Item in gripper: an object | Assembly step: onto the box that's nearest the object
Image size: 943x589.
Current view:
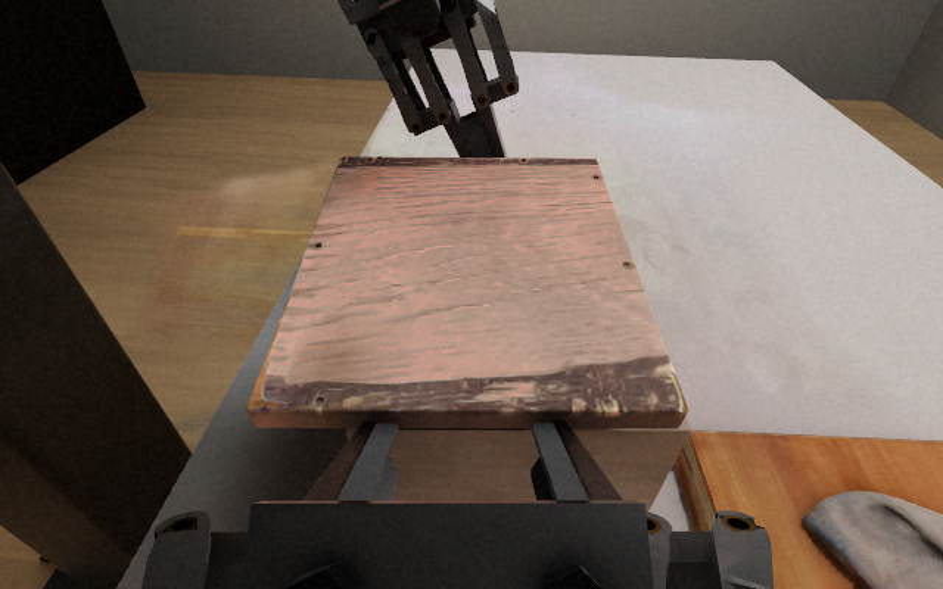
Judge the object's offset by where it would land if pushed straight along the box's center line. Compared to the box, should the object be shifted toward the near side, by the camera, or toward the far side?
Toward the far side, 22.9 mm.

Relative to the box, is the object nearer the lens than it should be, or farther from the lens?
Nearer

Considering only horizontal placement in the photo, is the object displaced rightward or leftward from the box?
It's displaced leftward.

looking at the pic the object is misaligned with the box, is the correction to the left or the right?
to the right

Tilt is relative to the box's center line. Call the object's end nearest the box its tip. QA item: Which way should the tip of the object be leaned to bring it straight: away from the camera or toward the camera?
The tip should be leaned 4° toward the camera.

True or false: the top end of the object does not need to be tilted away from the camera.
False

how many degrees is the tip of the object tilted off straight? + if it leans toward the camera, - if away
-4°
